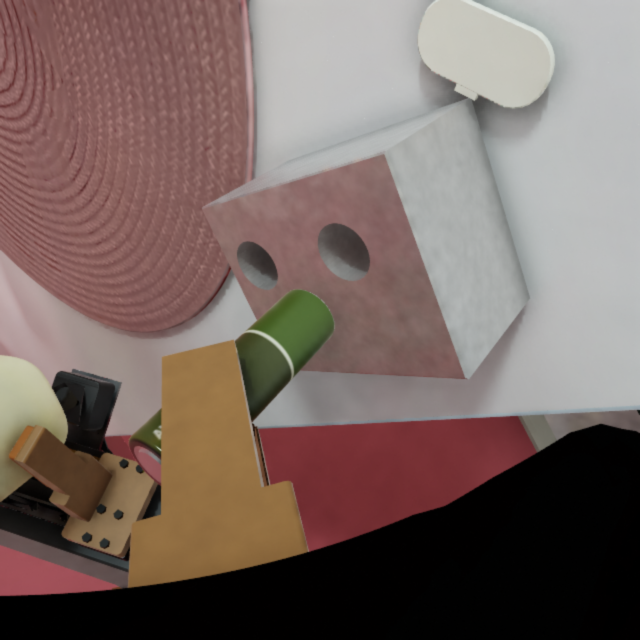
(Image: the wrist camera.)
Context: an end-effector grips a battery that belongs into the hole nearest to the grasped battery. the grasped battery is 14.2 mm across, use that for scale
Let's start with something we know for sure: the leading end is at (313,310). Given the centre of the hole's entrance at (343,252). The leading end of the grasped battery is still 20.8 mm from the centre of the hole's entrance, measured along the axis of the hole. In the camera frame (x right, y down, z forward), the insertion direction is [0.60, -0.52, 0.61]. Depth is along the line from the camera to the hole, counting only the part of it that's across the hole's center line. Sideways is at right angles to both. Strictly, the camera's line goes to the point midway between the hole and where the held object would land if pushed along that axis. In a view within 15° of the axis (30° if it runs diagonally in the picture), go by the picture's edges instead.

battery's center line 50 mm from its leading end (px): (155,468)
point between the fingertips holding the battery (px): (215,402)
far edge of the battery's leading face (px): (299,320)
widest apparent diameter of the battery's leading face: 57 px
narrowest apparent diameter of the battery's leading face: 35 px
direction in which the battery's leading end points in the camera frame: [0.55, -0.57, 0.61]
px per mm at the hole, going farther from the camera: 2.7
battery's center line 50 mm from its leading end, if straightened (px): (141,453)
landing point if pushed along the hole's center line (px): (363,268)
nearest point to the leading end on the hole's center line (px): (291,292)

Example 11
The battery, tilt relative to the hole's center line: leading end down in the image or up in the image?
up

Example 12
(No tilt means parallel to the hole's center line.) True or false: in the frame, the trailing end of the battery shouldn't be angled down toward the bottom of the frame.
True

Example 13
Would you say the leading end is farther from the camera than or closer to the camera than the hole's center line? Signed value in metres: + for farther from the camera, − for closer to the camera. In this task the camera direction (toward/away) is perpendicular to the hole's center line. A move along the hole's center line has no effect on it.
-0.0021

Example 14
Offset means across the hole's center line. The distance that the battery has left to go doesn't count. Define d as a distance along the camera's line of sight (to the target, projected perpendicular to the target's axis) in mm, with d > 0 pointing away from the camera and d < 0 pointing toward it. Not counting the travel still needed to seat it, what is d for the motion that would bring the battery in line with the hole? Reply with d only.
2.1
